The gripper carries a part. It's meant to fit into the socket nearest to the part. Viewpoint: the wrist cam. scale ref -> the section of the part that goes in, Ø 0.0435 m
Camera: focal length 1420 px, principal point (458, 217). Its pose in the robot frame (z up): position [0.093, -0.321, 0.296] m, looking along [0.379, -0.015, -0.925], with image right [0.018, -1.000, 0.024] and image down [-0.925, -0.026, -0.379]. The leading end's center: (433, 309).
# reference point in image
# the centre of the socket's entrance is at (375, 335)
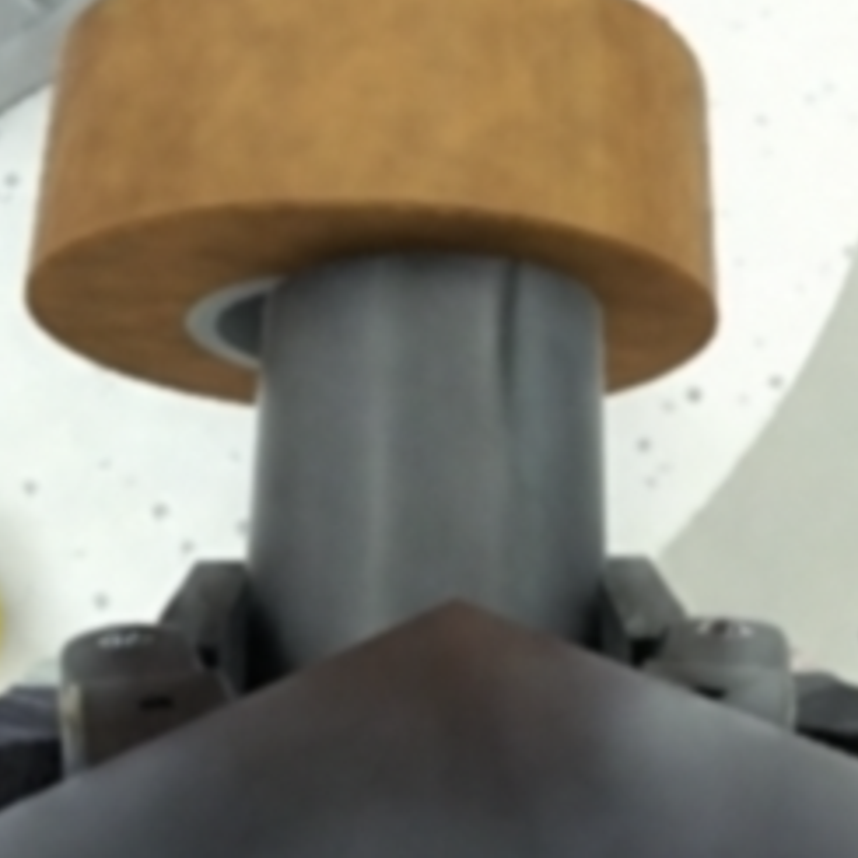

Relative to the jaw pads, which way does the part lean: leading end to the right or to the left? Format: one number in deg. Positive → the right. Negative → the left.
2

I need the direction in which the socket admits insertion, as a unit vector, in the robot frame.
[1.00, 0.00, 0.00]

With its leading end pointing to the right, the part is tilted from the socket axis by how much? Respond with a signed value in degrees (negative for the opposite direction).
0

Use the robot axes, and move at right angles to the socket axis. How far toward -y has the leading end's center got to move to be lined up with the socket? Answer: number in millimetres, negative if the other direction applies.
-8.1

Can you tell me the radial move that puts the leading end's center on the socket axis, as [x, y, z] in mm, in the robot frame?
[0.0, 8.1, -16.3]

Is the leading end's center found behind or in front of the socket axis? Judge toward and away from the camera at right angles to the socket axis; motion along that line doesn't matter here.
In front

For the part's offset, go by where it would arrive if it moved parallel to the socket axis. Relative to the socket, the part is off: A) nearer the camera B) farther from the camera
A

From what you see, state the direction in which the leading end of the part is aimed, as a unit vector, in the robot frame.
[1.00, 0.00, -0.01]

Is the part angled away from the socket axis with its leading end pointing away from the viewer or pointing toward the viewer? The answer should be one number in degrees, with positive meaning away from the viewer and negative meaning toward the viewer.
0
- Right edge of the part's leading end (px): (600, 314)
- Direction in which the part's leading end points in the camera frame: [0.01, -0.92, 0.38]
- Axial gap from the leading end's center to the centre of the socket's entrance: 1.5 mm
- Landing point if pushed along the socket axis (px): (433, 299)
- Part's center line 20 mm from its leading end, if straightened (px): (429, 462)
